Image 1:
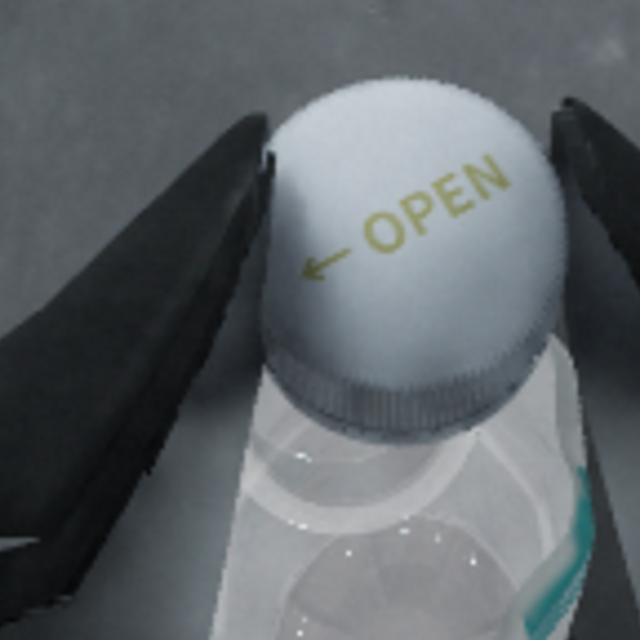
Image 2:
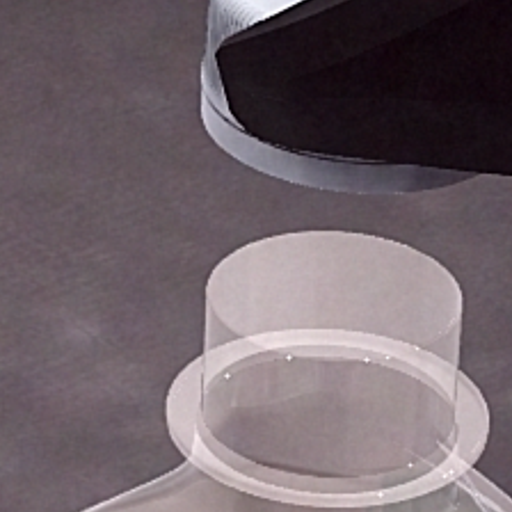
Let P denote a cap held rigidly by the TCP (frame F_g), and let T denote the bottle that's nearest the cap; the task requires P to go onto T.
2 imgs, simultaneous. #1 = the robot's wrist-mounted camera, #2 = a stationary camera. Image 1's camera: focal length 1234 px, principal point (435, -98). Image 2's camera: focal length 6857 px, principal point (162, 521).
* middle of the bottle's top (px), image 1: (340, 341)
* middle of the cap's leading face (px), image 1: (400, 286)
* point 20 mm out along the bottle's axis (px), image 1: (324, 262)
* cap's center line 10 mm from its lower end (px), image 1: (401, 242)
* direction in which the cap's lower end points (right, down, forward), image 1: [-0.03, 0.64, 0.77]
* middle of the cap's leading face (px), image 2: (358, 122)
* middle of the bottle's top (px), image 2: (334, 293)
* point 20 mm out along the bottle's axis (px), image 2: (346, 110)
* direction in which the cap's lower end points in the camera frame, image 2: [-0.06, 0.87, 0.50]
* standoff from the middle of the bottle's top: 15 mm
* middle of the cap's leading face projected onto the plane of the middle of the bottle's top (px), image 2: (349, 257)
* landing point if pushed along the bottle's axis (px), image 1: (406, 343)
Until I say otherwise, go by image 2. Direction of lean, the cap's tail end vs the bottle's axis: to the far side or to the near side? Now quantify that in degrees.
far side, 3 deg
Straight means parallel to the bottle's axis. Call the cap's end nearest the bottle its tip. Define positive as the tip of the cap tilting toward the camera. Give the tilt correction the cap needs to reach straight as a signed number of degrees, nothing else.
-3
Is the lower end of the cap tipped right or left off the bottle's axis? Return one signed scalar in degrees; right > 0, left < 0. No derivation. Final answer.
-1
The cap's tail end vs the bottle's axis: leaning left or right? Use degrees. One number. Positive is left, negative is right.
-1
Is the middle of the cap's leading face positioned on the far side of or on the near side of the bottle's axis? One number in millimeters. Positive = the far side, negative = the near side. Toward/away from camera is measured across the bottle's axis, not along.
7
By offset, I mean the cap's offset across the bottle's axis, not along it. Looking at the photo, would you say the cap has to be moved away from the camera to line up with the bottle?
No
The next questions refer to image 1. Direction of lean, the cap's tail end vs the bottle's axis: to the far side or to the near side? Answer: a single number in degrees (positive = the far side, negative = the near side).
-1
